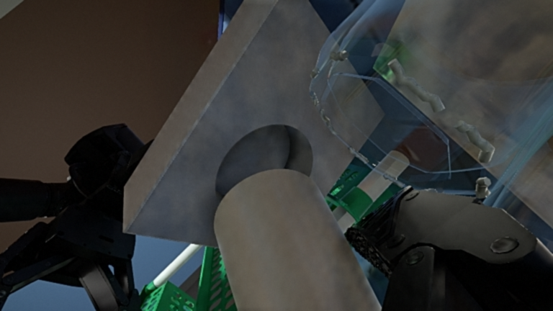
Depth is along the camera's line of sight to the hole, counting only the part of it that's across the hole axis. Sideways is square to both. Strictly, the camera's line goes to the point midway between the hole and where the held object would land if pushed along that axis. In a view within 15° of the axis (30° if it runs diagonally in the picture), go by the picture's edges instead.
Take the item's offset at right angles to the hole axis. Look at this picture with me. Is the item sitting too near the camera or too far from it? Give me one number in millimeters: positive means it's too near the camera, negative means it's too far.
-11 mm
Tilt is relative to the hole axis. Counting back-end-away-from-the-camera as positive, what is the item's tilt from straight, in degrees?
-8 degrees
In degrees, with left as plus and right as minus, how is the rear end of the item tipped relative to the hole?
+10°
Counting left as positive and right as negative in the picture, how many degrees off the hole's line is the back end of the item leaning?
10°
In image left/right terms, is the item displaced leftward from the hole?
Yes
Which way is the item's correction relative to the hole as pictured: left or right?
Right
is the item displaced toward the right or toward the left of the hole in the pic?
toward the left
